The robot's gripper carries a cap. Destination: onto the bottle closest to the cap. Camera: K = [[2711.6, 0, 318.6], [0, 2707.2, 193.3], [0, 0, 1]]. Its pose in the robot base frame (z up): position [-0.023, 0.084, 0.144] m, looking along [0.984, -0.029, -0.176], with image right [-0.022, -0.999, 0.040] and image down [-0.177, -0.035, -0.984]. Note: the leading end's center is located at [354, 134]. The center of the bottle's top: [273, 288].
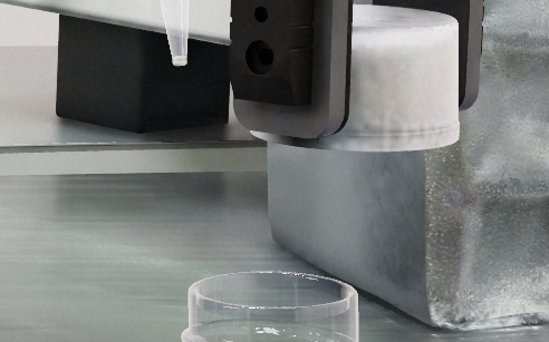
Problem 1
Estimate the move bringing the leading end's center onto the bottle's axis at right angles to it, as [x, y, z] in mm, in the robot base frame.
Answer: [4.9, 14.4, 0.0]
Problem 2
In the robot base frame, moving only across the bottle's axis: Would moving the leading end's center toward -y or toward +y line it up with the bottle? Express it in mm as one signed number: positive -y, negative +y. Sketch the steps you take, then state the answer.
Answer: Move to the right ≈ -14.5 mm, along [-0.03, -1.00, 0.00]
Move further from the camera ≈ 4.5 mm, along [1.00, -0.03, 0.00]
y: -14.5 × -1.0 + 4.5 × -0.03 = 14.4 mm
So: -14.4
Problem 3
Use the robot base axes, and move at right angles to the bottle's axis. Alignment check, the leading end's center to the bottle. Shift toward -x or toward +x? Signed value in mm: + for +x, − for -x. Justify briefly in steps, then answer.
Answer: Move to the right ≈ -14.5 mm, along [-0.03, -1.00, 0.00]
Move further from the camera ≈ 4.5 mm, along [1.00, -0.03, 0.00]
x: -14.5 × -0.03 + 4.5 × 1.0 = 4.9 mm
So: 4.9
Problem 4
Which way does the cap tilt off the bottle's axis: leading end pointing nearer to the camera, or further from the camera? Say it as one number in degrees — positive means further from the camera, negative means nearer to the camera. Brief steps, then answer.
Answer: If it were straight, the cap would be seen about 81° from end-on
It's seen about 81° from end-on
Its top leans 81 - 81 = 0°
So: 0
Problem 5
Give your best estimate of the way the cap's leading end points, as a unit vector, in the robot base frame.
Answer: [0.00, -0.01, -1.00]
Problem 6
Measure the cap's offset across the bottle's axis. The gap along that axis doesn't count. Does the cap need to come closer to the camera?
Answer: No.
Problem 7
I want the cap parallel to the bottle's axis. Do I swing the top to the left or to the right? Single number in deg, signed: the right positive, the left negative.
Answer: 1
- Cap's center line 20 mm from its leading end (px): [357, 32]
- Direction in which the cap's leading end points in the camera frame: [-0.03, 0.98, 0.18]
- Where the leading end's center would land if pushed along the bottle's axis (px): [347, 296]
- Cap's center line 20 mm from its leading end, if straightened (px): [358, 32]
